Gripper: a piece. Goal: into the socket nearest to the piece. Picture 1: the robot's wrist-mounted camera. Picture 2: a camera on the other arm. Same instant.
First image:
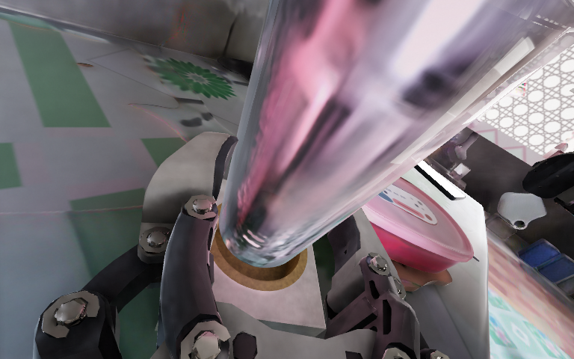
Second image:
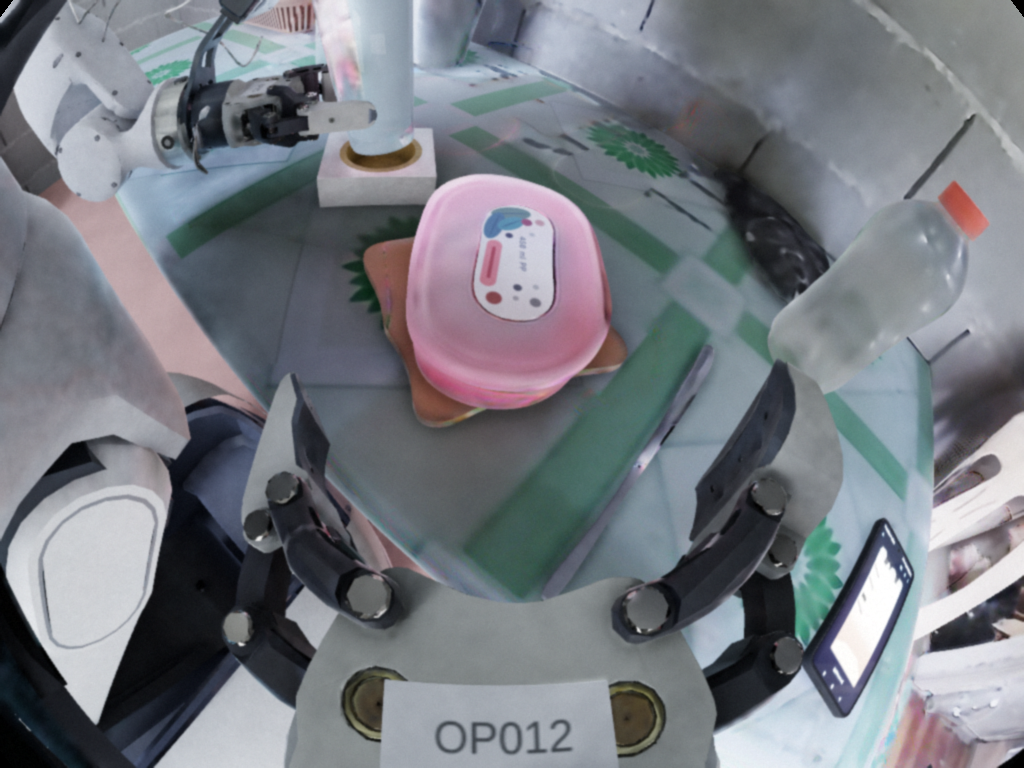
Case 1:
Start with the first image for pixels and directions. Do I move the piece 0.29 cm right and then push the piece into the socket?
No. Tilt the piece's tail end 10° to the far side, pivoting on its leading end. Then make that move, and push it straight in.

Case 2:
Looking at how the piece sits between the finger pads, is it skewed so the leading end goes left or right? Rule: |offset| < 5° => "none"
none
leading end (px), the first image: (261, 227)
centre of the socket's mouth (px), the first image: (260, 236)
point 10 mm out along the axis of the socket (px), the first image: (266, 227)
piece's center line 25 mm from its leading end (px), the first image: (275, 205)
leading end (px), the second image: (383, 141)
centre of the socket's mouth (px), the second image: (380, 150)
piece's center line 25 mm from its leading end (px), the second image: (378, 115)
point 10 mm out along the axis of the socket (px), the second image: (381, 140)
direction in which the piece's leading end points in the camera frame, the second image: [-0.03, 0.52, 0.85]
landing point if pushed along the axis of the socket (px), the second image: (382, 148)
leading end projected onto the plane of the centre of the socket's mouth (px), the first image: (256, 234)

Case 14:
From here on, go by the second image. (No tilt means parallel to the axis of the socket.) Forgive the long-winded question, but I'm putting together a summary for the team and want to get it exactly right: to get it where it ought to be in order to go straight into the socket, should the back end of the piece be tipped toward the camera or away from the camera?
Toward

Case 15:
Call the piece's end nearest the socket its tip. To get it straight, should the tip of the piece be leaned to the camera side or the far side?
Lean it 4° to the far side.
